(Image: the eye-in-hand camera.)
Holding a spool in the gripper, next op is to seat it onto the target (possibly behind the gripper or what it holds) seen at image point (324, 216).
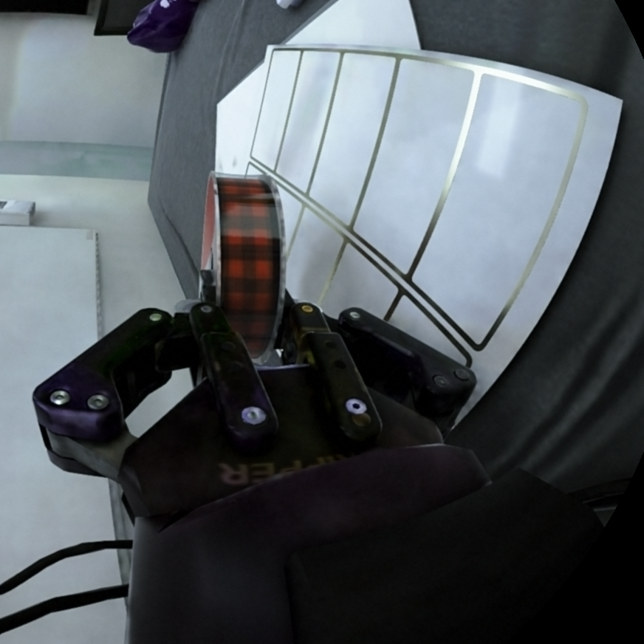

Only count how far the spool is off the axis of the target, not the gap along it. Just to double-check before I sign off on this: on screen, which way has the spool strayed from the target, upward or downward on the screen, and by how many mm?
Downward, 32.4 mm
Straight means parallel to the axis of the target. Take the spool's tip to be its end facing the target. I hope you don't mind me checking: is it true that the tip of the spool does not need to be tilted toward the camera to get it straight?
Yes
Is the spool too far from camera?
No
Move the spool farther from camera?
Yes
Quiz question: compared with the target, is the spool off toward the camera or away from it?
Toward it
